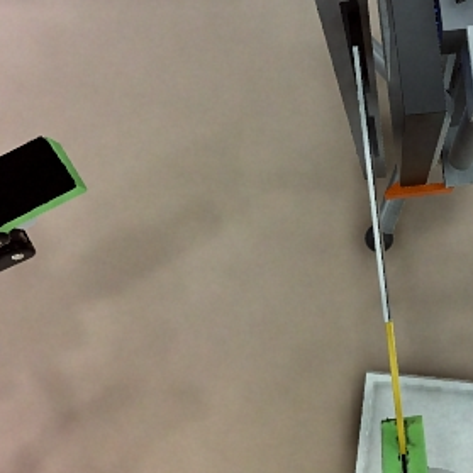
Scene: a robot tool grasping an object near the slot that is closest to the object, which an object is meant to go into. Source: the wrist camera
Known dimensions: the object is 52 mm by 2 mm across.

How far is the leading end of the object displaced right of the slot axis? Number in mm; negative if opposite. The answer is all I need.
+0.2
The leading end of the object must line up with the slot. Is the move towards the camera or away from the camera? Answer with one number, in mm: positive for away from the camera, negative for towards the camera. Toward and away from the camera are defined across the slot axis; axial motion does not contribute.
+1.8
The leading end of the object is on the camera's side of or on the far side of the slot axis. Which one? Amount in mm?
1.8 mm to the camera's side
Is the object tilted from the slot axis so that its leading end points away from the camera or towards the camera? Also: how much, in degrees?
1.1° away
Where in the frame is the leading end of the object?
(362, 91)
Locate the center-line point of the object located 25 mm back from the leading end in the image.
(370, 156)
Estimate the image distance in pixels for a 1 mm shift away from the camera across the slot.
1.6
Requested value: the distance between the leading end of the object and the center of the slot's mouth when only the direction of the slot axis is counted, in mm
14.8
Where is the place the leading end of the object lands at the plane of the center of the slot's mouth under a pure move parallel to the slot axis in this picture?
(357, 52)
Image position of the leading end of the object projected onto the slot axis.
(362, 93)
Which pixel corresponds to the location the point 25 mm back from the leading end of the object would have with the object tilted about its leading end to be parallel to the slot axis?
(370, 156)
